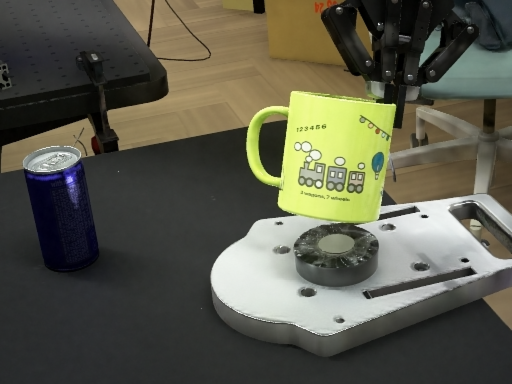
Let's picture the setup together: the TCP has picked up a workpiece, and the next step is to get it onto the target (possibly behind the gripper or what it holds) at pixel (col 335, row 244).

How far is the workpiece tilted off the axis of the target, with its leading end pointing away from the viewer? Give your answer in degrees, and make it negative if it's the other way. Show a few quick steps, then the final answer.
If it were straight, the workpiece would be seen about 60° from end-on
It's seen about 81° from end-on
Its rear end leans 81 - 60 = 21° away from the viewer, so its leading end points toward the viewer
Answer: -21
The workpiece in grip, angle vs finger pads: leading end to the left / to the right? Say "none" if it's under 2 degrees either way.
none
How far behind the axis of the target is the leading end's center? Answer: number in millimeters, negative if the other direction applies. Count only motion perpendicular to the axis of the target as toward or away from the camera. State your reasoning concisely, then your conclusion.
Leading end at (327, 212), target at (335, 244)
Gap along the axis ≈ 29.6 mm
Pushed straight on, it lands at (329, 243)
Its miss has a component of 1.5 px away from the viewer
Scale that way ≈ 0.63 px/mm
Offset = 1.5 / 0.63 = 2.4 mm
Answer: 2.4
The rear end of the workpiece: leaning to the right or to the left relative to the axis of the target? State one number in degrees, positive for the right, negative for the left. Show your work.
Leading end at (327, 212)
50 mm back along its center line: (336, 153)
If it were straight, that would be at (325, 158)
The difference has a component of 10.9 px to the right
At about 1.24 px/mm, that's 10.9 / 1.24 = 8.8 mm
Its rear end leans asin(8.8 / 50) = 10° that way, so its leading end points to the left
Answer: 10
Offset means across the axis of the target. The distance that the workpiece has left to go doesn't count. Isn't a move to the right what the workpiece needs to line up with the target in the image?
Yes
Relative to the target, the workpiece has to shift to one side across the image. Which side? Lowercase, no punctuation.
right
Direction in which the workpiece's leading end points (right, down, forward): [-0.12, 0.98, 0.15]
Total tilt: 23 degrees
